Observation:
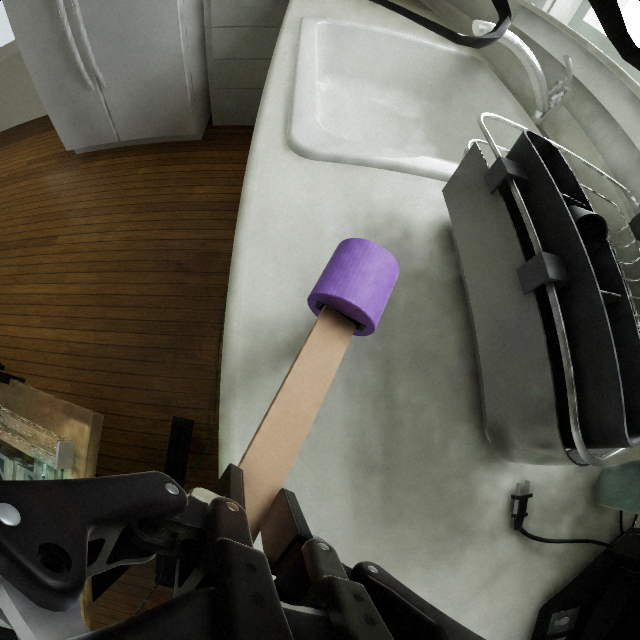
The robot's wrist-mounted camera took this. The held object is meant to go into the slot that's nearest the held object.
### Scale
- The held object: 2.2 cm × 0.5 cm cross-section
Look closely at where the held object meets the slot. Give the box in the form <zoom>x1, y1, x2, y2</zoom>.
<zoom>240, 240, 430, 430</zoom>
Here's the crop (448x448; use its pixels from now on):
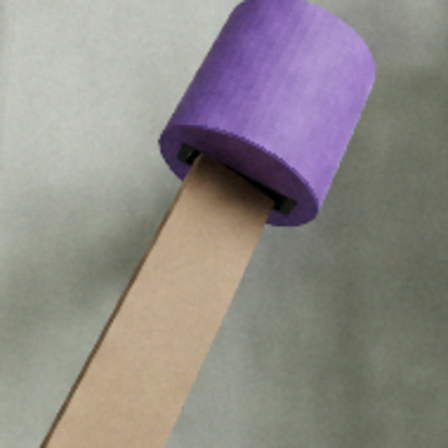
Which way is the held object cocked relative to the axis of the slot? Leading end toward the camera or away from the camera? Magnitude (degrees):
away, 12°
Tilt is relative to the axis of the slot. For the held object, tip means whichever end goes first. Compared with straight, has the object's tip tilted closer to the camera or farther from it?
Farther from the camera.
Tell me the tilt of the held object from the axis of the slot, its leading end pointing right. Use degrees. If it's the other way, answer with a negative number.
-1
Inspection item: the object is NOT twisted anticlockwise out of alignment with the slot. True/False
True
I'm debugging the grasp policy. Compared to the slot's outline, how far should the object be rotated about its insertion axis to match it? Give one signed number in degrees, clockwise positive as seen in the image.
-14°
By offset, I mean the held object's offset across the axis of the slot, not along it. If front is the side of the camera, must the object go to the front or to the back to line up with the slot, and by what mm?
To the back, 2.8 mm.
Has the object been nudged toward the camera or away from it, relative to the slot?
Toward it
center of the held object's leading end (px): [235, 180]
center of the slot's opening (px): [236, 180]
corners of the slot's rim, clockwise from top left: [191, 148], [288, 198], [278, 210], [185, 162]
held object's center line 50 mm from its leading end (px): [150, 353]
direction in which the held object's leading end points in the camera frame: [0.39, -0.74, 0.55]
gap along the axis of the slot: 1.4 mm
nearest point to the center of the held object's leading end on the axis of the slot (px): [233, 184]
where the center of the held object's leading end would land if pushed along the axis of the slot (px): [237, 175]
